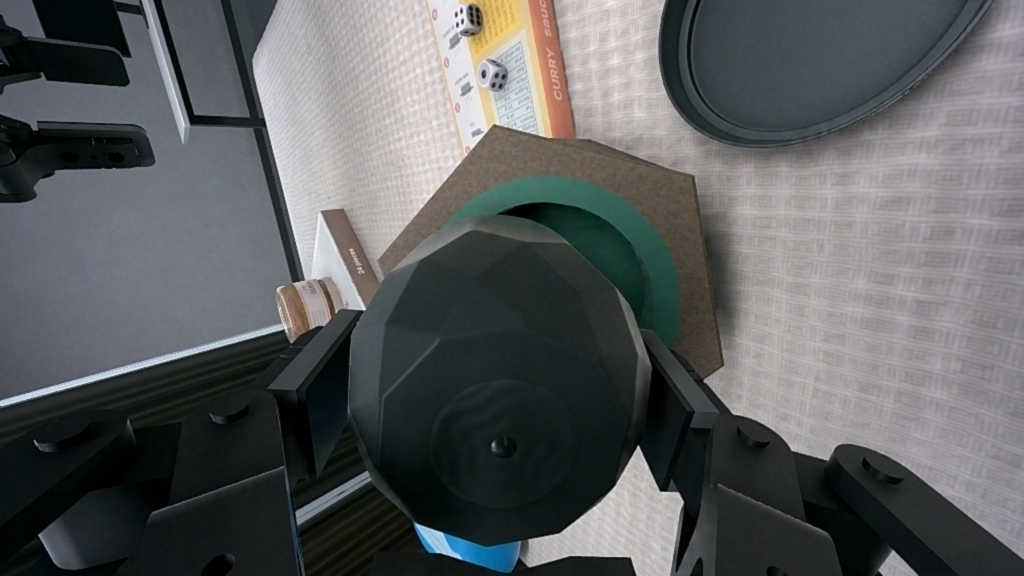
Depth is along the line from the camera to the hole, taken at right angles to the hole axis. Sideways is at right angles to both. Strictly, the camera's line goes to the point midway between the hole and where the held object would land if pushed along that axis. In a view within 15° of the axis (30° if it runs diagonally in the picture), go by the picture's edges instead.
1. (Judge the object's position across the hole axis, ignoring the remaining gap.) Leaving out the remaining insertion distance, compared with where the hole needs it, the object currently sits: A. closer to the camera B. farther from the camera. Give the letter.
B
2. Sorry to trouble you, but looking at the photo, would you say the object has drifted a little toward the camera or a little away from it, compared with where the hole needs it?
away
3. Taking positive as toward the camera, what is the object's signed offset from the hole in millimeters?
-7.1 mm
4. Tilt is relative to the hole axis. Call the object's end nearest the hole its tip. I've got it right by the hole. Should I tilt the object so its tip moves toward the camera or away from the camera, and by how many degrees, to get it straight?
Tip toward the camera, 6°
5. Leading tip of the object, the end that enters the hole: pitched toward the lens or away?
Away
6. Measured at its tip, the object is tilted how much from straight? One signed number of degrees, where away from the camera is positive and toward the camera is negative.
+6°
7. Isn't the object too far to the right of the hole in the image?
No
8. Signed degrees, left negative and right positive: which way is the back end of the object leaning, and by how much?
+12°
